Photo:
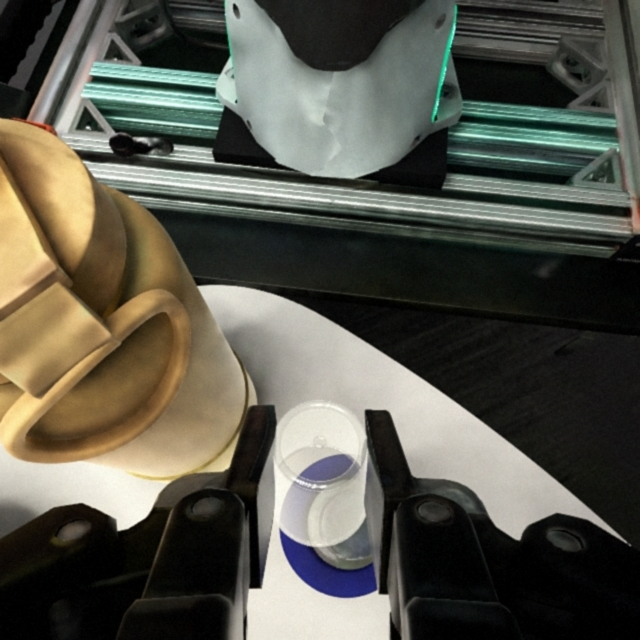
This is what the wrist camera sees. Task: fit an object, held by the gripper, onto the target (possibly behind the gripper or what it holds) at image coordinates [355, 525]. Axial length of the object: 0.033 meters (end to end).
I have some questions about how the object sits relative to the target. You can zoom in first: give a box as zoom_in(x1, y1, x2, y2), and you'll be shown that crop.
zoom_in(160, 370, 390, 600)
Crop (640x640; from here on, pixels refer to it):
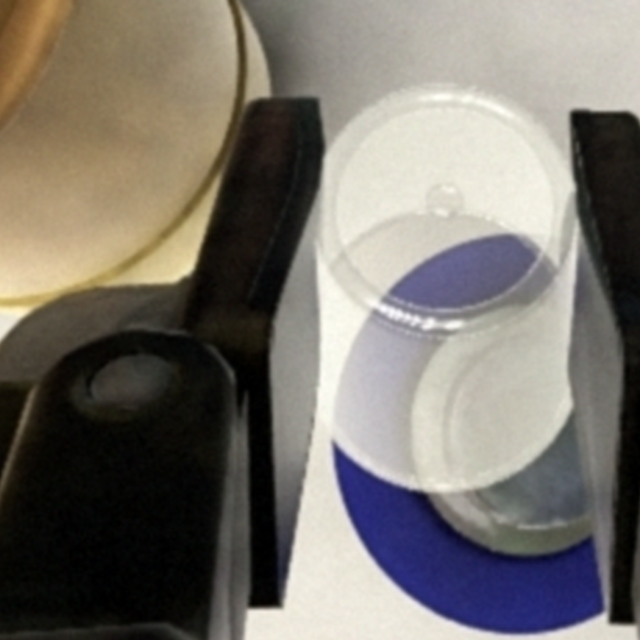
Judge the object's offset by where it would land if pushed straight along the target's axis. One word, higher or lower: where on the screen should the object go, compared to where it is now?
lower
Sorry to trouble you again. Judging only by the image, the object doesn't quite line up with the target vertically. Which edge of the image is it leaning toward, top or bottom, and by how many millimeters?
Top, 8 mm
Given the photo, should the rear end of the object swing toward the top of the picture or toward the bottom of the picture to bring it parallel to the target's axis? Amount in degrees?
Down, 16 deg
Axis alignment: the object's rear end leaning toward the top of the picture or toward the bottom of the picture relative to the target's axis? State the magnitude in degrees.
Up, 16 deg
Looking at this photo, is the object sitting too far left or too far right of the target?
It's sitting too far left.
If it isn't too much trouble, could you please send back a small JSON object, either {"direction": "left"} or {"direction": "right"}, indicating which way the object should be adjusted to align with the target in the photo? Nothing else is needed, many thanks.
{"direction": "right"}
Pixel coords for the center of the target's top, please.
(543,431)
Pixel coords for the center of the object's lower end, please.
(443,341)
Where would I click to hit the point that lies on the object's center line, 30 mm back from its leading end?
(444,215)
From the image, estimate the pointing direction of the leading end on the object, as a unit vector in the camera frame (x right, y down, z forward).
[-0.01, 0.62, 0.79]
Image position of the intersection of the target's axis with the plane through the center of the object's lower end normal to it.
(547,432)
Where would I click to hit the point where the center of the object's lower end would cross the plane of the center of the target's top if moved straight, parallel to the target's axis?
(443,344)
